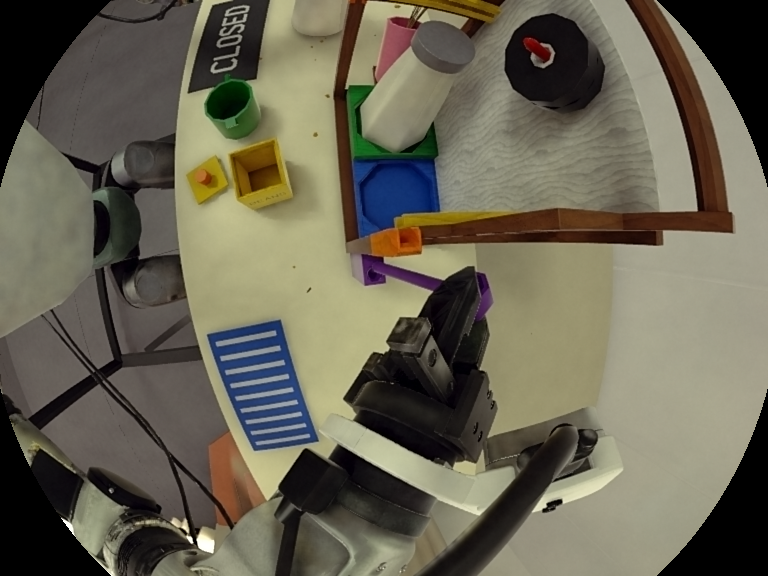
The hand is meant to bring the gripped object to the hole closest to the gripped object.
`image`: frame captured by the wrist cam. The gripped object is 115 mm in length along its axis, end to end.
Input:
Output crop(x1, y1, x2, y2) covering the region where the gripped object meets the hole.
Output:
crop(330, 220, 430, 320)
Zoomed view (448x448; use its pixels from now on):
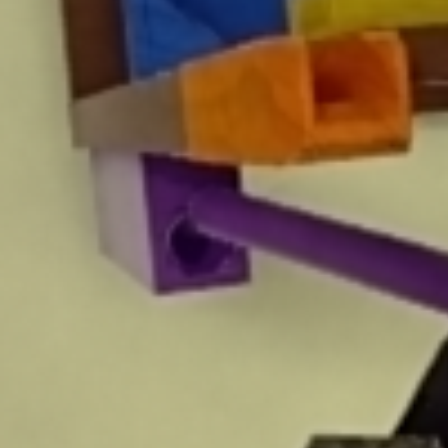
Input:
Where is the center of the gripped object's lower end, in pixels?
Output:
(203, 206)
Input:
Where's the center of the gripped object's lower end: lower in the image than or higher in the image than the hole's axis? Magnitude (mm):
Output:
7.0 mm higher
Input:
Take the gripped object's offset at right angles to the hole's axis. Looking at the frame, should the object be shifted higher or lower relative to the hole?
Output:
Lower
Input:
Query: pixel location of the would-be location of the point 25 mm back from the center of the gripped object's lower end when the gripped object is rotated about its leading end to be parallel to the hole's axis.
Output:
(232, 214)
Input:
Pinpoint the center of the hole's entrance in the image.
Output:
(199, 241)
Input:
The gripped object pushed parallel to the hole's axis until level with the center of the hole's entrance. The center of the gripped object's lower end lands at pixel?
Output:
(200, 205)
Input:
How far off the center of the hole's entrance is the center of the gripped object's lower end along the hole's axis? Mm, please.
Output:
Hard to tell from nearly end-on: probably 0 to 18 mm. A look from the side would help.
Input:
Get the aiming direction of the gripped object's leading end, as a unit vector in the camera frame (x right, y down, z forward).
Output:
[-0.56, -0.23, 0.80]
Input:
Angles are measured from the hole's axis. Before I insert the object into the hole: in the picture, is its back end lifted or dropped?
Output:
Dropped
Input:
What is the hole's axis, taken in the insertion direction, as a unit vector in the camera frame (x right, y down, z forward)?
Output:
[-0.23, -0.13, 0.96]
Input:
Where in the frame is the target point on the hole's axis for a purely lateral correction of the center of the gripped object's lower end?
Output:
(202, 242)
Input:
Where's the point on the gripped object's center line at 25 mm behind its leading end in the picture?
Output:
(278, 229)
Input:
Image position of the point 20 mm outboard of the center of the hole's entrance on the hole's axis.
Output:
(220, 250)
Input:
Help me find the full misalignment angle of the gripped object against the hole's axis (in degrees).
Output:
22
